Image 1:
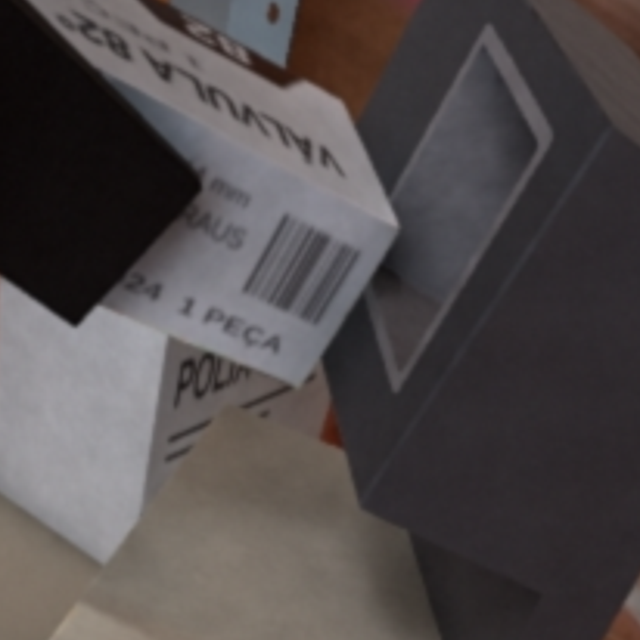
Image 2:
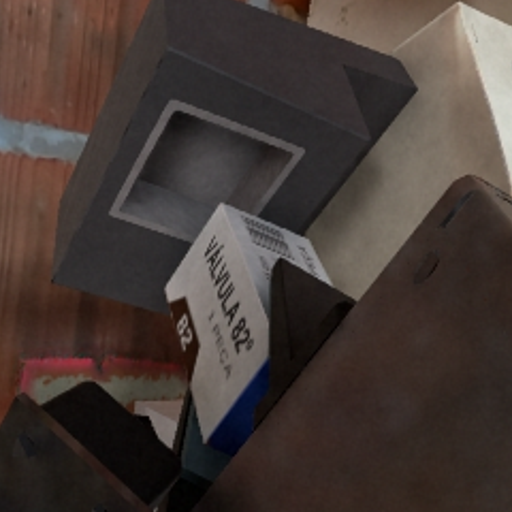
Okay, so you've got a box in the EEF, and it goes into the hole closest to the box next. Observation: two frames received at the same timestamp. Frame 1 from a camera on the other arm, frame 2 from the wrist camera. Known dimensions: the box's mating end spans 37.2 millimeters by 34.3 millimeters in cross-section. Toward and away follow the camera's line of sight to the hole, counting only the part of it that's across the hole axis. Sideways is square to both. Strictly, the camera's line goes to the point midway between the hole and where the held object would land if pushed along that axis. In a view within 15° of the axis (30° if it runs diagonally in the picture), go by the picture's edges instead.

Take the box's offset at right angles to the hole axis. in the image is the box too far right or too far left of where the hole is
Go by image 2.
too far right

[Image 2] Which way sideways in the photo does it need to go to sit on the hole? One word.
left

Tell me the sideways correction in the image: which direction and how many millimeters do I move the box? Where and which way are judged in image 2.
Left, 6.9 mm

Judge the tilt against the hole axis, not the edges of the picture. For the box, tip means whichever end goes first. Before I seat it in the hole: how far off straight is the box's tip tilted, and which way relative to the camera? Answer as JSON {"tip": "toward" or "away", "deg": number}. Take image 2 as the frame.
{"tip": "away", "deg": 12}

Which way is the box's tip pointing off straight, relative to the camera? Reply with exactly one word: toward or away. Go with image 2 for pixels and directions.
away

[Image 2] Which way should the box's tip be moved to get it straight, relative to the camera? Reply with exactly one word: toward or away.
toward

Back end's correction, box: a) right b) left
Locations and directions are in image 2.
b

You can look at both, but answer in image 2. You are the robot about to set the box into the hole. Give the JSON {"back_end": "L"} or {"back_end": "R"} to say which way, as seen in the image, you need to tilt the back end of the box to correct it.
{"back_end": "L"}

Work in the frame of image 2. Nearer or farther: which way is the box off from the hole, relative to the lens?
Farther

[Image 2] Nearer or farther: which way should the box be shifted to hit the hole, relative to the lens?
Nearer

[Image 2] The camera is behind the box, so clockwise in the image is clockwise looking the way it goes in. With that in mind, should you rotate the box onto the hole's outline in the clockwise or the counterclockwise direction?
Rotate it in the counterclockwise direction.

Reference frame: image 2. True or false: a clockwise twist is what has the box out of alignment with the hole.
True
